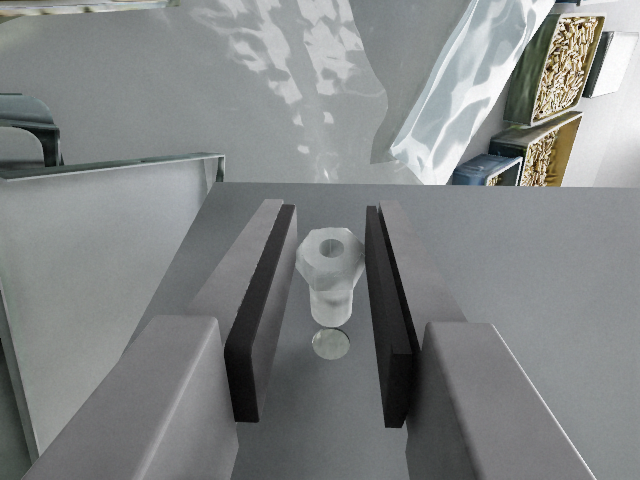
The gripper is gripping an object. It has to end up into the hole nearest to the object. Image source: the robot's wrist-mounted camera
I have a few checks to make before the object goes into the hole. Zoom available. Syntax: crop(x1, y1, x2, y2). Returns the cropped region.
crop(220, 200, 420, 400)
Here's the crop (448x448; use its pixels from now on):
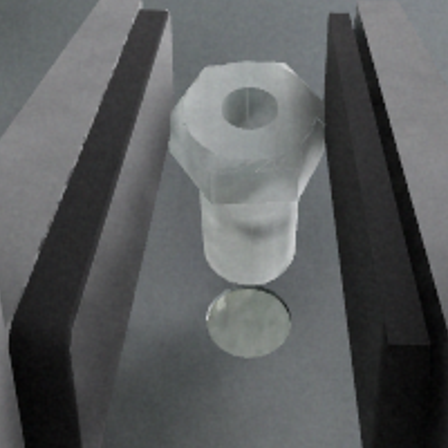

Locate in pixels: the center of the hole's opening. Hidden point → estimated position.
(248, 320)

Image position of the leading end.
(249, 248)

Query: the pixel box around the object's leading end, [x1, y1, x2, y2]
[204, 211, 294, 288]

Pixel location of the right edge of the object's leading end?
(294, 248)

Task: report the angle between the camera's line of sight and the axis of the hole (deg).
34

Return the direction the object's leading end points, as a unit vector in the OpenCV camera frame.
[0.02, 0.70, 0.71]

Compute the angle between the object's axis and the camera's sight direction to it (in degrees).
33

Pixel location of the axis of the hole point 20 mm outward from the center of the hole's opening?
(249, 221)

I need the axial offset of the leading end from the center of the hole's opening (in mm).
15.3

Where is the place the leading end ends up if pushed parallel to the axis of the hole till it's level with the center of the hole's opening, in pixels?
(248, 321)

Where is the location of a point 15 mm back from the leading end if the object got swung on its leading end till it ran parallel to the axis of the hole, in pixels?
(249, 161)

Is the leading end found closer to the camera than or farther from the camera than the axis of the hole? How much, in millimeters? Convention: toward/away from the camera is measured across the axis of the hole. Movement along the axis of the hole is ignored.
0.2 mm closer

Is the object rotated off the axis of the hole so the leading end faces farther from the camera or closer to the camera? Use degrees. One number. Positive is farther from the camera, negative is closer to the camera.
6

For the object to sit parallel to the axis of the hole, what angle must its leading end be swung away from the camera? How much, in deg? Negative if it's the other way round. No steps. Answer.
-6
